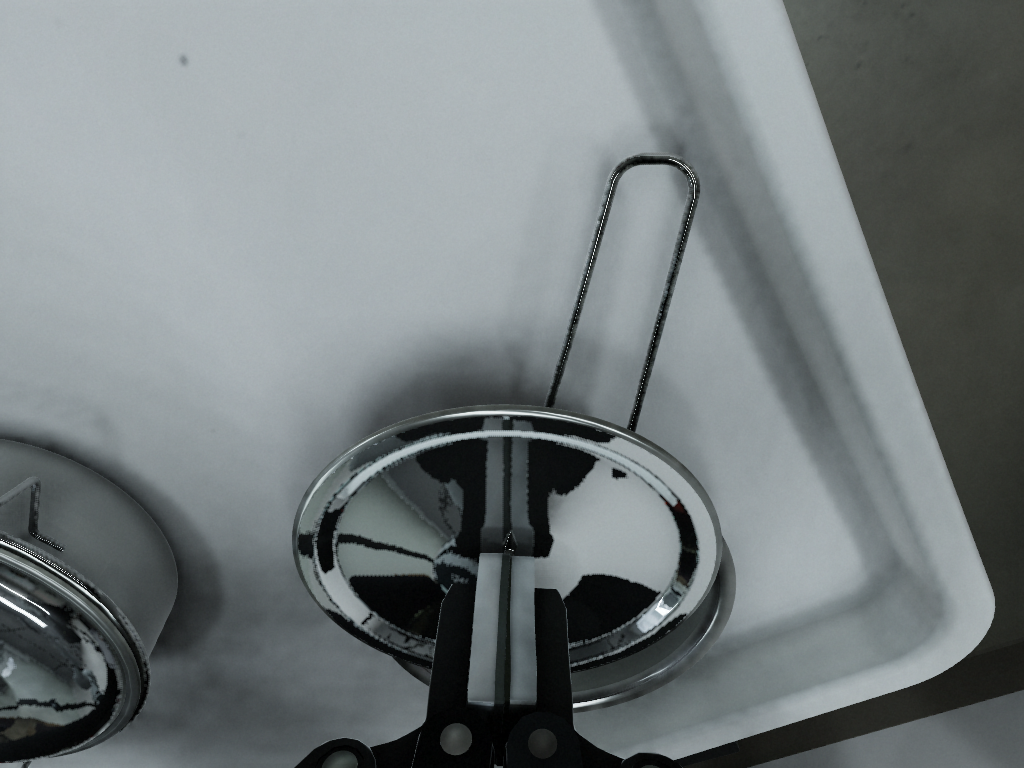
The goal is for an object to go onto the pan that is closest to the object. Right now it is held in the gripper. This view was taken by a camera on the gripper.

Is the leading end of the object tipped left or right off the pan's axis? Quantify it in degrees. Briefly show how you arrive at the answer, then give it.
Leading end at (507, 559)
10 mm back along its center line: (506, 596)
If it were straight, that would be at (507, 593)
The difference has a component of 0.8 px left
At about 4.42 px/mm, that's 0.8 / 4.42 = 0.2 mm
Its tail end leans asin(0.2 / 10) = 1° that way, so its leading end points right
So: Right, 1°
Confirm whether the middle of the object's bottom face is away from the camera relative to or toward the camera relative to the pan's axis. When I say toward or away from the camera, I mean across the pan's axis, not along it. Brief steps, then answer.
Leading end at (507, 559), pan at (550, 608)
Gap along the axis ≈ 7.3 mm
Pushed straight on, it lands at (507, 537)
Its miss has a component of 71.6 px toward the camera
Scale that way ≈ 2.71 px/mm
Offset = 71.6 / 2.71 = 26.4 mm
So: Toward
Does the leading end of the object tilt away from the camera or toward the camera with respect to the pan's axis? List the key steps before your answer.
Leading end at (507, 559)
10 mm back along its center line: (506, 596)
If it were straight, that would be at (507, 593)
The difference has a component of 3.3 px away from the camera
At about 3.02 px/mm, that's 3.3 / 3.02 = 1.1 mm
Its tail end leans asin(1.1 / 10) = 6° that way, so its leading end points toward the camera
So: Toward
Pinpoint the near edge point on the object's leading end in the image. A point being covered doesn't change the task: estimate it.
(495, 399)
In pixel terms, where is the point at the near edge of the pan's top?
(548, 462)
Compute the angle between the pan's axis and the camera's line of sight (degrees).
50°
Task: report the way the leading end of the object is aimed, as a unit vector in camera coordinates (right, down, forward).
[0.01, -0.62, 0.79]
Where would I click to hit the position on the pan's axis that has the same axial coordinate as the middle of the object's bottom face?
(552, 630)
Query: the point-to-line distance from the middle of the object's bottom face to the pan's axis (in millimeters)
28.5 mm
